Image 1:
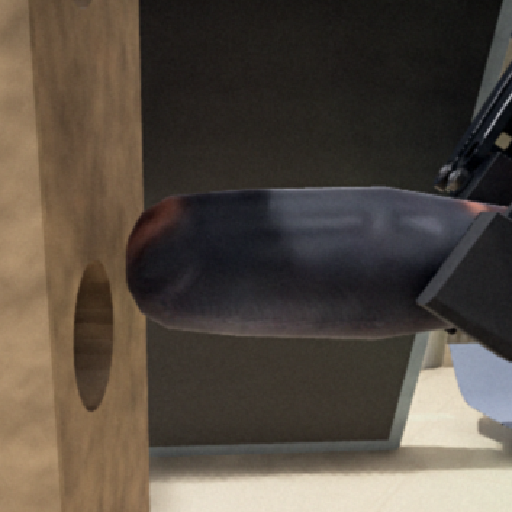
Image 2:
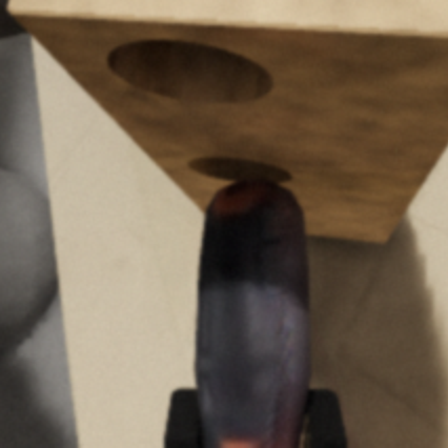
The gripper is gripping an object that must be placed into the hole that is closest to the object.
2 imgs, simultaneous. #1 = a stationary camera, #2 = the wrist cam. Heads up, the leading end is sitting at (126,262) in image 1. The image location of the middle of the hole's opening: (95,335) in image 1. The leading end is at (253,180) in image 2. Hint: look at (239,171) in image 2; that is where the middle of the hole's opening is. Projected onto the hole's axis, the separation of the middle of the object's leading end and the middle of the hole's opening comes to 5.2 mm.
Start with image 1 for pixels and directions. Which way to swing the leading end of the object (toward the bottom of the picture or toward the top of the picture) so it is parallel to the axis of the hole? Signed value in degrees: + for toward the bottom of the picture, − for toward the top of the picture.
-1
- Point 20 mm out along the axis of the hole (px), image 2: (230,241)
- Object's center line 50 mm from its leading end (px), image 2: (255,383)
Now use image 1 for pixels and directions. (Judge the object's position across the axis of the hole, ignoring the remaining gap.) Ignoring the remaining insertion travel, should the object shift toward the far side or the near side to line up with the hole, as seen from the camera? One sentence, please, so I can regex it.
It should shift toward the near side.
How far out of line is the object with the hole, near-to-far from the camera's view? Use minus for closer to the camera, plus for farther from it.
+3 mm
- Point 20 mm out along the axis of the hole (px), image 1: (197,338)
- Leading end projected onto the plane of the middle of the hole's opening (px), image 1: (100,262)
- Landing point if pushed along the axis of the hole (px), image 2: (256,161)
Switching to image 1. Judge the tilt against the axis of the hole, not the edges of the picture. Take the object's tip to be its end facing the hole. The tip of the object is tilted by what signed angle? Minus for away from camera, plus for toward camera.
+7°
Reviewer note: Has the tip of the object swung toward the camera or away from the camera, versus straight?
The tip has swung 7° toward the camera.
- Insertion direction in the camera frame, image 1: [-0.97, -0.05, 0.22]
